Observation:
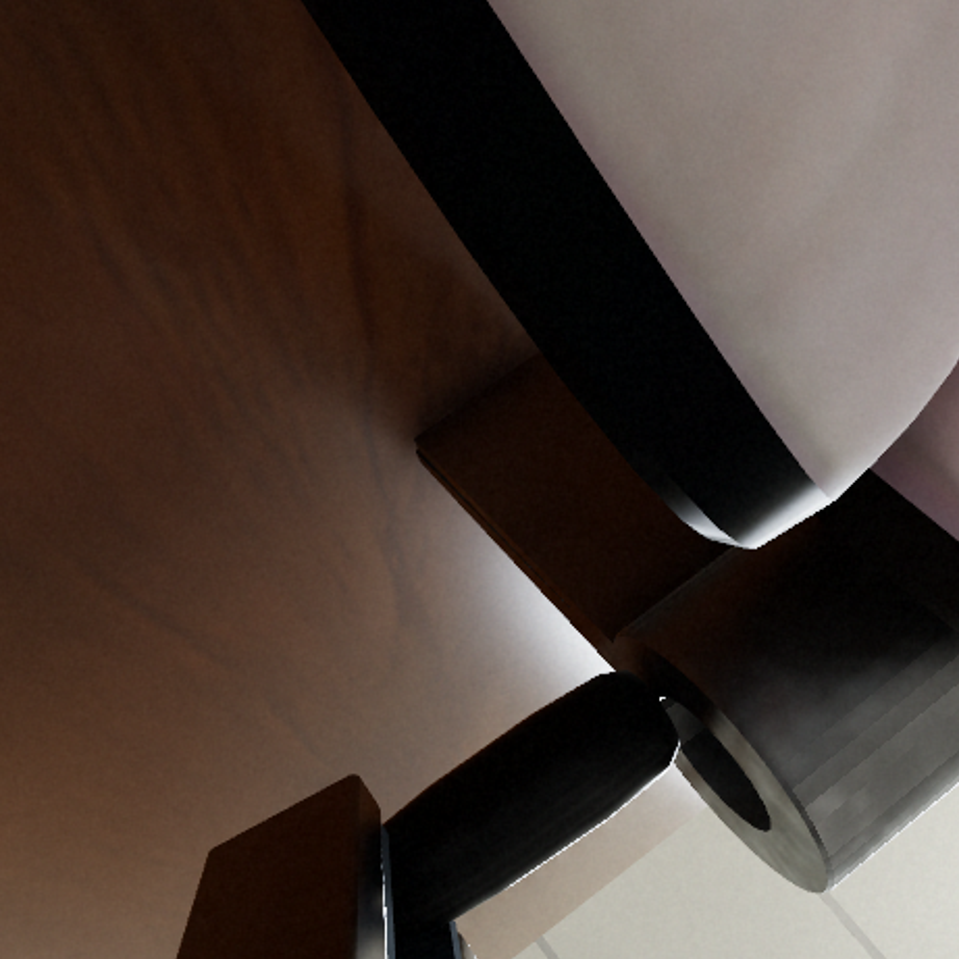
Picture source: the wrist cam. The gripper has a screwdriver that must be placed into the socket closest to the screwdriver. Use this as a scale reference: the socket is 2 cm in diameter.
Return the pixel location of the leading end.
(658, 704)
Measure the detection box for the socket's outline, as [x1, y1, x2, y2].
[658, 697, 771, 831]
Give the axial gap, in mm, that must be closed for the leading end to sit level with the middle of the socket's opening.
0.2 mm
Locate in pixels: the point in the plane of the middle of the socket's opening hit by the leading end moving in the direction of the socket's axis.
(660, 703)
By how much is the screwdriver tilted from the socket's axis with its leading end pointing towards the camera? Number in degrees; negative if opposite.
-2
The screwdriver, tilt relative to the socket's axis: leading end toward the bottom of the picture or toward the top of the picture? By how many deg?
3° down
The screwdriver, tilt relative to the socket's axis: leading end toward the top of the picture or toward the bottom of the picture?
Down
